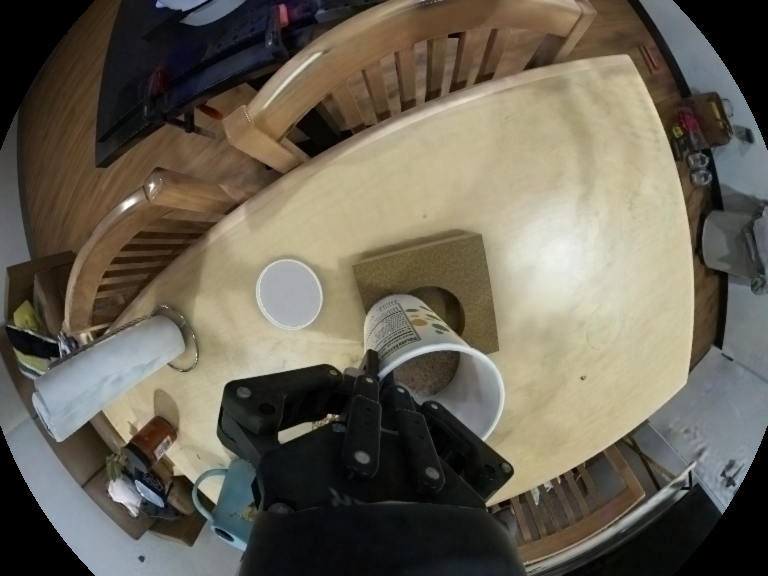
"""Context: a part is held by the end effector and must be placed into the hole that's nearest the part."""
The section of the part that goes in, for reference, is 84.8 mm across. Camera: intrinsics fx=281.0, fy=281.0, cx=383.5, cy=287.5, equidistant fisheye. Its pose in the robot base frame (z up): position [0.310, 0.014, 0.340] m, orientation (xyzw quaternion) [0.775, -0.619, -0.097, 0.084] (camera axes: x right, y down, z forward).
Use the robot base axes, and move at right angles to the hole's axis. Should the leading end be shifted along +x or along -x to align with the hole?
+x
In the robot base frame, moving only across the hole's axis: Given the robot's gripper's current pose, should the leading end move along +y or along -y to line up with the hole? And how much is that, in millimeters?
-y, 32.0 mm
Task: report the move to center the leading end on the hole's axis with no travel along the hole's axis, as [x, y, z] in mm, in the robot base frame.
[12.9, -32.0, 0.0]
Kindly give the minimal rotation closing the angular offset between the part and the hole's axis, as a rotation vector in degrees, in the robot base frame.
[-5, -7, 0]
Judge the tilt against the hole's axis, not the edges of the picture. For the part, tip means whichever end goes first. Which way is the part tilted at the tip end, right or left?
Left
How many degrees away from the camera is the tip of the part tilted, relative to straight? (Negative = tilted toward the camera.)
4.6°
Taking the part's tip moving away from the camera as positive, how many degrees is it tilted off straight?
4.6°
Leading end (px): [399, 329]
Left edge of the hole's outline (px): [391, 328]
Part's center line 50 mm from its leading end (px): [406, 344]
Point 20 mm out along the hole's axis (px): [430, 329]
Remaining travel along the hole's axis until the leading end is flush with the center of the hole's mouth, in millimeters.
Hard to tell at this size: probably 0 to 29 mm. A closer look would help.
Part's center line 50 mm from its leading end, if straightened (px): [400, 349]
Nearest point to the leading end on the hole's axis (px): [429, 325]
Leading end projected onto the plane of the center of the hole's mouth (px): [399, 327]
